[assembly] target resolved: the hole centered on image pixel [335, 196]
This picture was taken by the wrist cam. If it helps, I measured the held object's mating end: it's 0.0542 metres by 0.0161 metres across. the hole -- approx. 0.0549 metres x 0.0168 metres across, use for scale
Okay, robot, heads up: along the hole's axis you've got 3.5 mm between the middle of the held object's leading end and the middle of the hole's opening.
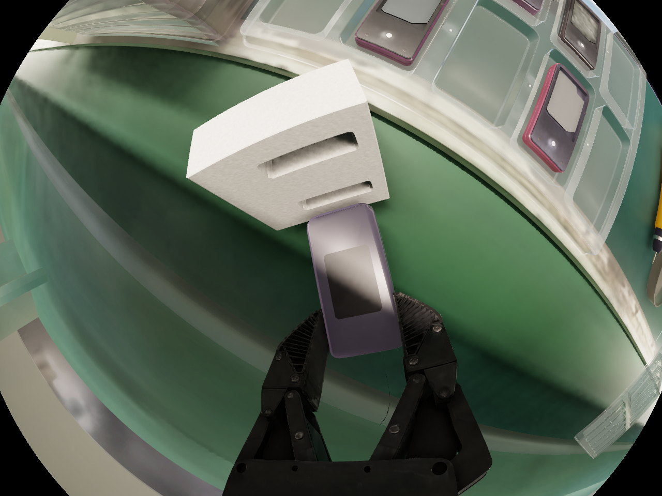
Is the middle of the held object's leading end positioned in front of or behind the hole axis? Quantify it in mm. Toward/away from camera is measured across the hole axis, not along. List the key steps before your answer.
Leading end at [338, 211], hole at [335, 196]
Gap along the axis ≈ 3.5 mm
Pushed straight in, it lands at [338, 207]
Its miss has a component of 11.7 px away from the viewer
Scale that way ≈ 0.58 px/mm
Offset = 11.7 / 0.58 = 20.2 mm
Answer: behind, 20.2 mm

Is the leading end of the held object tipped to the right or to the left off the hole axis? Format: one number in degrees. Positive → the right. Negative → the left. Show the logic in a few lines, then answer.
Leading end at [338, 211]
50 mm back along its center line: [352, 273]
If it were straight, that would be at [351, 273]
The difference has a component of 1.1 px to the right
At about 1.36 px/mm, that's 1.1 / 1.36 = 0.8 mm
Its back end leans asin(0.8 / 50) = 1° that way, so its leading end points to the left
Answer: -1

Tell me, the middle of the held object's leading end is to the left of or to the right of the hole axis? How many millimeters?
right, 0.2 mm

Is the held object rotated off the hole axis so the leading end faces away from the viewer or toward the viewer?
toward

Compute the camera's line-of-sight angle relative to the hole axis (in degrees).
62 deg

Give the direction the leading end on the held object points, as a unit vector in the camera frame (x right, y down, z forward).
[-0.19, -0.95, 0.24]
